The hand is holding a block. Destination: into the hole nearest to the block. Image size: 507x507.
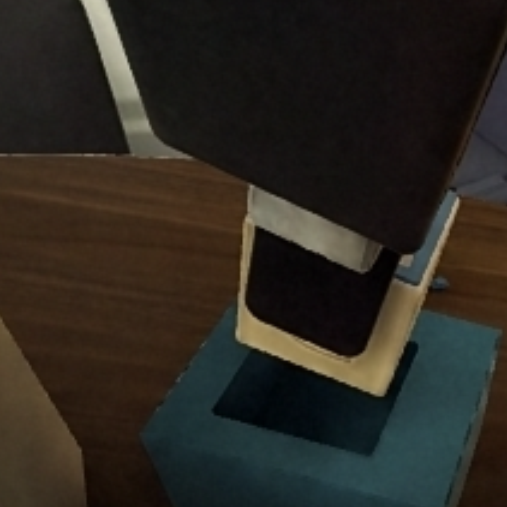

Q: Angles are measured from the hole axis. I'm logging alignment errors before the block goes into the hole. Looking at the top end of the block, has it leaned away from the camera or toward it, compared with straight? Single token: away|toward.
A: toward

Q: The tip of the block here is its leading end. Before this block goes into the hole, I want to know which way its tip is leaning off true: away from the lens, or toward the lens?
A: Away from the lens
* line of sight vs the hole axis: 42°
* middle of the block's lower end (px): [335, 322]

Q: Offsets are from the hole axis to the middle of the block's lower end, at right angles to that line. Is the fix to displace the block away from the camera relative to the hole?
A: No
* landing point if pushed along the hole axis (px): [337, 353]

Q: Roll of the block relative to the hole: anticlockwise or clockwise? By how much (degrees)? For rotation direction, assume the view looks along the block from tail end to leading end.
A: 2° anticlockwise

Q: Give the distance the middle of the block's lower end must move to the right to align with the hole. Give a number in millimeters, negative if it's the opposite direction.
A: -4

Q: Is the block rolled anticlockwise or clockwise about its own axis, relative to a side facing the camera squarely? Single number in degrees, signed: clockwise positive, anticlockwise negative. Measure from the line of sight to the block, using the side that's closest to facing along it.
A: +9
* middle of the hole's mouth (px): [322, 376]

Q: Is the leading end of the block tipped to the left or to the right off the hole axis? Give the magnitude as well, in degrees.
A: 12° left

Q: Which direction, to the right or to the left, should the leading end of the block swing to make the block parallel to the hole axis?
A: right
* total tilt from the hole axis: 12°
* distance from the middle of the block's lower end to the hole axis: 7 mm
